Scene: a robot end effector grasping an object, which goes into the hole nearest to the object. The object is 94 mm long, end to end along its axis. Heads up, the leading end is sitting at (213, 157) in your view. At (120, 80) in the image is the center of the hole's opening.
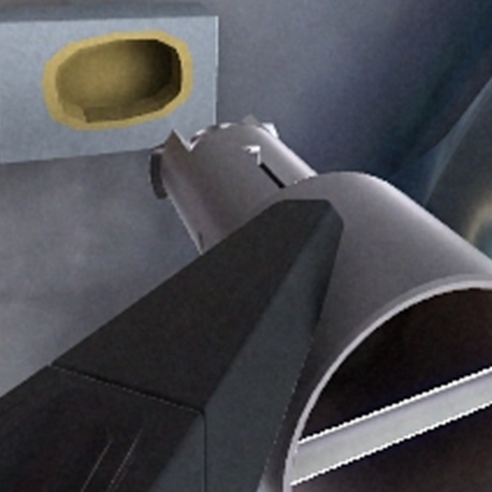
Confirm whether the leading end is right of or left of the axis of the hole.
Right
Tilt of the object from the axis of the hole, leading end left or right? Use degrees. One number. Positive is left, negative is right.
1.5
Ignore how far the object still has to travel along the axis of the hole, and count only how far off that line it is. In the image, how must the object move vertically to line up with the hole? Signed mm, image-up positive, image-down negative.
+14 mm
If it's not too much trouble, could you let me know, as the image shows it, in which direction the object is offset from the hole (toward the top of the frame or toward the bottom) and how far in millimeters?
Toward the bottom of the frame, 14 mm
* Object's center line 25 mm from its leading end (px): (247, 199)
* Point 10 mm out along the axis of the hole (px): (126, 90)
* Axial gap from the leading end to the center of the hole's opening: 29 mm
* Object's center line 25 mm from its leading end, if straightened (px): (244, 201)
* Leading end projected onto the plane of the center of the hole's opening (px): (187, 119)
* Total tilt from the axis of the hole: 1.6°
